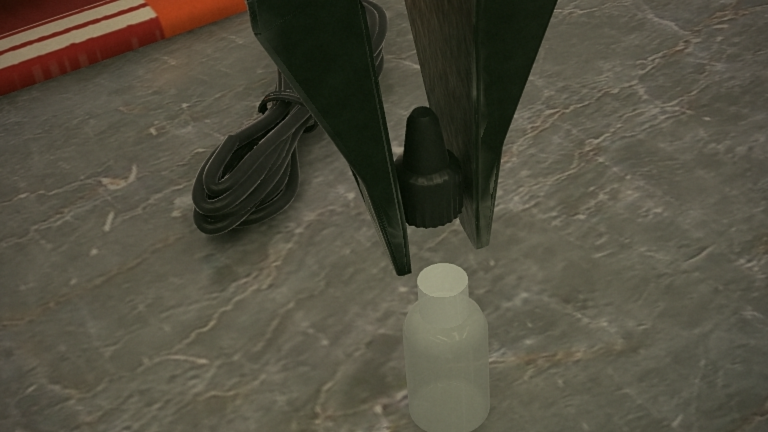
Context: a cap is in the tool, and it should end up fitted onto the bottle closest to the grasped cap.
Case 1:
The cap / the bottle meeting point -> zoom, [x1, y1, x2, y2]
[260, 80, 600, 420]
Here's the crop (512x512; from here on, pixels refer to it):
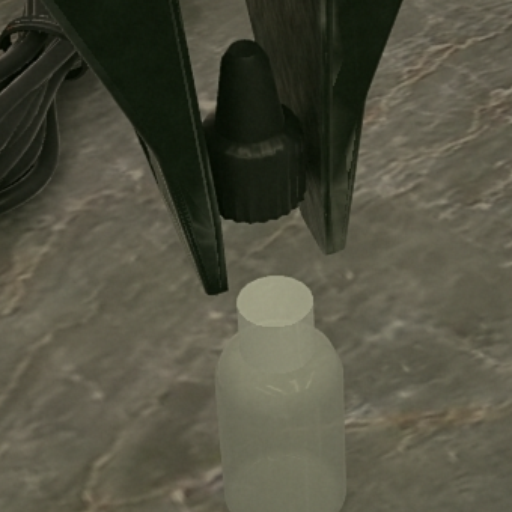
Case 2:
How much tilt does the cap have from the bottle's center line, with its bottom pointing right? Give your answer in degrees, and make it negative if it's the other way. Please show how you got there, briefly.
Bottom at (254, 191)
20 mm back along its center line: (246, 80)
If it were straight, that would be at (247, 81)
The difference has a component of 1.3 px left
At about 7.13 px/mm, that's 1.3 / 7.13 = 0.2 mm
Its upper end leans asin(0.2 / 20) = 1° that way, so its bottom points right
=> 1
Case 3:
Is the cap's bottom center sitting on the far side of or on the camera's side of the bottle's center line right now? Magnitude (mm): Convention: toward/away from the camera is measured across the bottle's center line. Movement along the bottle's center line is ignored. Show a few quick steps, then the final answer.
Bottom at (254, 191), bottle at (274, 301)
Gap along the axis ≈ 22.5 mm
Pushed straight on, it lands at (261, 304)
Its miss has a component of 2.7 px towards the camera
Scale that way ≈ 4.44 px/mm
Offset = 2.7 / 4.44 = 0.6 mm
=> 0.6 mm to the camera's side
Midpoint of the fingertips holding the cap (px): (242, 219)
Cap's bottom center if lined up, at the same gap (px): (268, 187)
